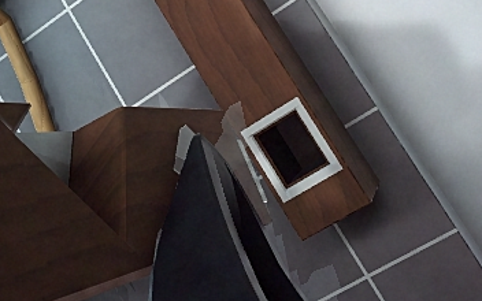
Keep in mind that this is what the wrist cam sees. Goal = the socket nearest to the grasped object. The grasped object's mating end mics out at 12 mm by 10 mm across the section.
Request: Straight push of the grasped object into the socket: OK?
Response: Not yet. Tilt the grasped object's tail end 5.2° right and 9.3° down in the image, pivoting on its leading end. Roll it 4.5° counterclockwise, as seen from its tail end. Move the grasped object 3.8 mm right. Then guide it straight in.
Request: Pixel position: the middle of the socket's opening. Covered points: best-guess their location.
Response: [290, 150]
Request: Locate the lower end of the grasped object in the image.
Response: [238, 179]
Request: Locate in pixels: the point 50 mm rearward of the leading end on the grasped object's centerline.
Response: [95, 205]
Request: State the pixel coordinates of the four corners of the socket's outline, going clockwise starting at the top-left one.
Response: [253, 136], [295, 110], [328, 164], [285, 189]
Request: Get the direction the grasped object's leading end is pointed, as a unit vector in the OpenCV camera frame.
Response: [0.42, 0.16, 0.89]
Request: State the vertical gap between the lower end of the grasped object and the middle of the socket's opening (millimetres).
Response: 27.7 mm
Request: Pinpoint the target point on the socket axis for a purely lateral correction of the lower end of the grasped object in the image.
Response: [257, 180]
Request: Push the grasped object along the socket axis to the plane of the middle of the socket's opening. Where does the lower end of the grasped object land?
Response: [273, 149]
